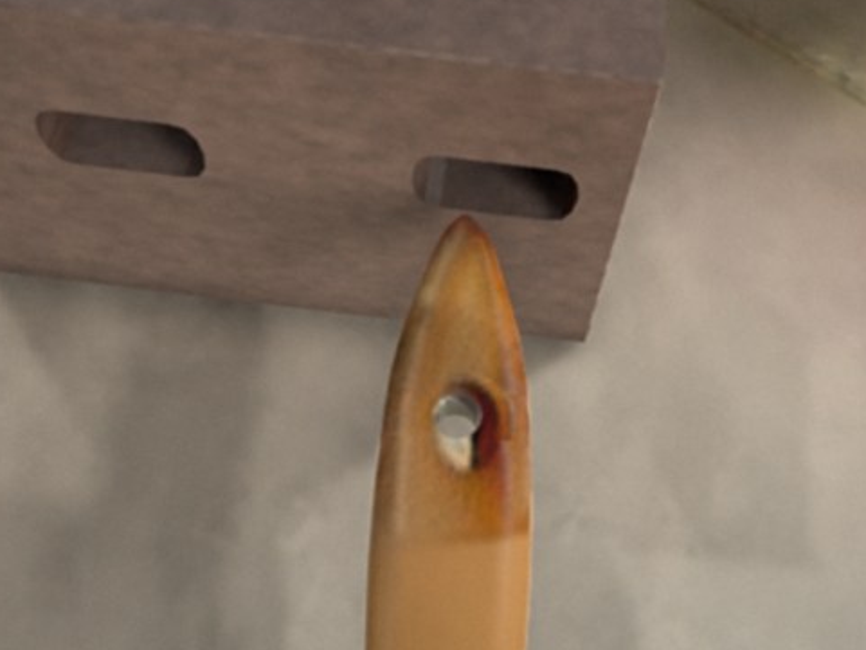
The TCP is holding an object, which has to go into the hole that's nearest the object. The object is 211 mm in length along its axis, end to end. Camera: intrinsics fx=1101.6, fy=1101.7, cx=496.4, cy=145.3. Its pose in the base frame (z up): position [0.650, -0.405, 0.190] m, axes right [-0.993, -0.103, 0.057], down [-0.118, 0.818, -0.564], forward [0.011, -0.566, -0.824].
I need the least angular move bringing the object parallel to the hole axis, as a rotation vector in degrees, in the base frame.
[1, 0, -4]
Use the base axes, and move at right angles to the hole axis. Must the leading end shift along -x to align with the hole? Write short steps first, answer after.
Move right ≈ 3.7 mm, along [-1.00, 0.00, -0.02]
Move to the far side ≈ -2.4 mm, along [0.02, 0.00, -1.00]
x: 3.7 × -1.0 + -2.4 × 0.02 = -3.7 mm
So: Yes
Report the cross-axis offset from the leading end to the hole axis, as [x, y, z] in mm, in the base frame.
[-3.7, 0.0, 2.3]
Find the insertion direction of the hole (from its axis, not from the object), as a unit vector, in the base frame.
[0.00, -1.00, 0.00]
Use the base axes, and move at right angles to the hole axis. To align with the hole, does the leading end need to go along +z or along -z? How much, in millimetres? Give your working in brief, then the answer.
Move right ≈ 3.7 mm, along [-1.00, 0.00, -0.02]
Move to the far side ≈ -2.4 mm, along [0.02, 0.00, -1.00]
z: 3.7 × -0.02 + -2.4 × -1.0 = 2.3 mm
So: 2.3 mm +z
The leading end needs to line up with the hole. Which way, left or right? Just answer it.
Right
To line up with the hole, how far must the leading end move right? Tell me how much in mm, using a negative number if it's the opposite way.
+3.7
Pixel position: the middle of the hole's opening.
(494, 189)
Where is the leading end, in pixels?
(466, 218)
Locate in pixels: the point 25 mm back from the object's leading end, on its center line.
(458, 377)
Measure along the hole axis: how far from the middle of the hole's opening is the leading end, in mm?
4.3 mm
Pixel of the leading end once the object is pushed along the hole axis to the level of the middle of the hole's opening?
(469, 194)
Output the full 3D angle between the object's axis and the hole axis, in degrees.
4
